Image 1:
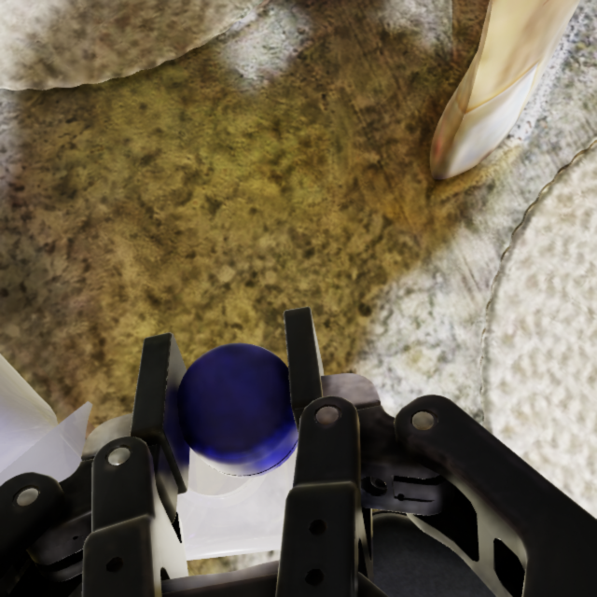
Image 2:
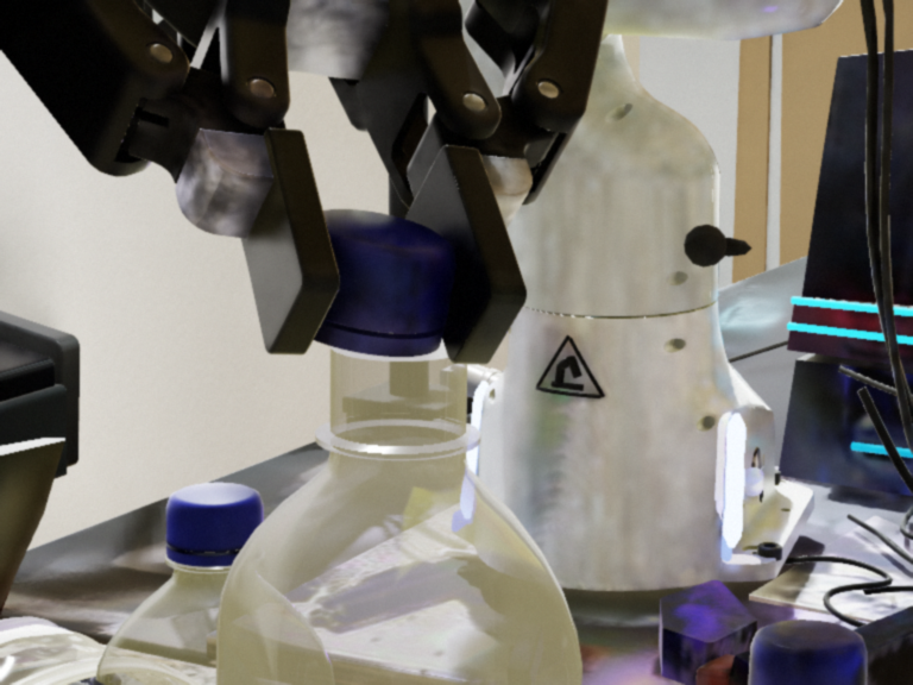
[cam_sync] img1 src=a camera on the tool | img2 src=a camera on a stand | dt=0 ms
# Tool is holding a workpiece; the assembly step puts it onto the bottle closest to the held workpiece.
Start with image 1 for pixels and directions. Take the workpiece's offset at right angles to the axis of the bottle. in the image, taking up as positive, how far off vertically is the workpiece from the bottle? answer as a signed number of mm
+6 mm
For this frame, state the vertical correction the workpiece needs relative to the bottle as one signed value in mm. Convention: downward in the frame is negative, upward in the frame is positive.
-6 mm
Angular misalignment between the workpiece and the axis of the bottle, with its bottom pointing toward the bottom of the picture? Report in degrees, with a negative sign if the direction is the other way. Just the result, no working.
7
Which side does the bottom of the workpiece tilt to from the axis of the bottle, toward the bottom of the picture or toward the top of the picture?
Down
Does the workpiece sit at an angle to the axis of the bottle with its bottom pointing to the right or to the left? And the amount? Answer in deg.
9° right
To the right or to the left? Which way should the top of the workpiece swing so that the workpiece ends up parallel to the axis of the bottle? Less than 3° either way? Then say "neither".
Right
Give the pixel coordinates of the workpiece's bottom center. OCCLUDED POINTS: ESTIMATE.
(247, 418)
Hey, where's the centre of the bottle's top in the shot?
(213, 444)
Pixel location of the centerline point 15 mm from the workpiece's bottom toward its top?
(236, 404)
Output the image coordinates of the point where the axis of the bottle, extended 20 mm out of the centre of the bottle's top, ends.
(208, 438)
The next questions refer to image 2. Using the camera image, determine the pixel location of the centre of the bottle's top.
(399, 345)
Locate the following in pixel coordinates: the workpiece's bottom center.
(359, 328)
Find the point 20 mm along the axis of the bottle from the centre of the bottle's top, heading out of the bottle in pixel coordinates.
(398, 241)
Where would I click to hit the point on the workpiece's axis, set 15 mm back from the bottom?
(374, 251)
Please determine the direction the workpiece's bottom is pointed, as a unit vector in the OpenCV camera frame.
[-0.19, 0.94, 0.28]
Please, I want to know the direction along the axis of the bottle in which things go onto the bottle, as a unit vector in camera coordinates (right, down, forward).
[0.00, 0.98, 0.21]
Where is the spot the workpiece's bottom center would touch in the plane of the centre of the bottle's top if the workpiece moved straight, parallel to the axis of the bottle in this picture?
(359, 355)
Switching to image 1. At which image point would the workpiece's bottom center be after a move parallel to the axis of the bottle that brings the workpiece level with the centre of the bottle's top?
(247, 420)
